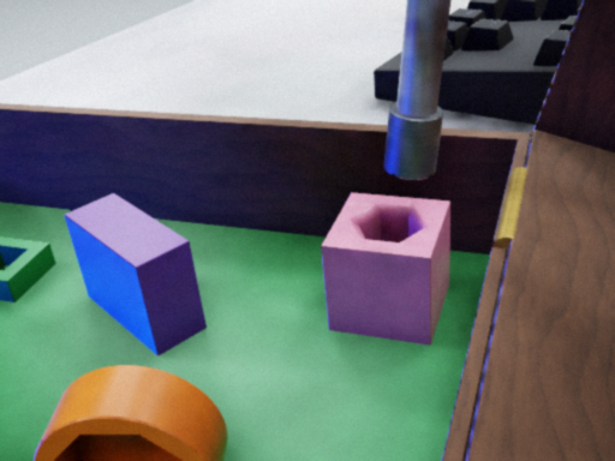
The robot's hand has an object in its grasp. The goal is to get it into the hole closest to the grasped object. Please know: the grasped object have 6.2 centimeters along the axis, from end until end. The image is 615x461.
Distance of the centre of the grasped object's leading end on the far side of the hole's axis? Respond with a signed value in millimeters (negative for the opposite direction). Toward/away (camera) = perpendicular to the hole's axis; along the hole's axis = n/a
-7
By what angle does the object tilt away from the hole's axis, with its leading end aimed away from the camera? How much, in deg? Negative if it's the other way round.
-1
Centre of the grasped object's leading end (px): x=409, y=168
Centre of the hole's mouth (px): x=387, y=222
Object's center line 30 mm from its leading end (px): x=425, y=34
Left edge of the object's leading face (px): x=383, y=166
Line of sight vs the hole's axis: 58°
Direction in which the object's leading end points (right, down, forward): [-0.03, 0.85, 0.52]
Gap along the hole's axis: 18 mm
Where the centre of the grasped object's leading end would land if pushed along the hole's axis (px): x=410, y=238
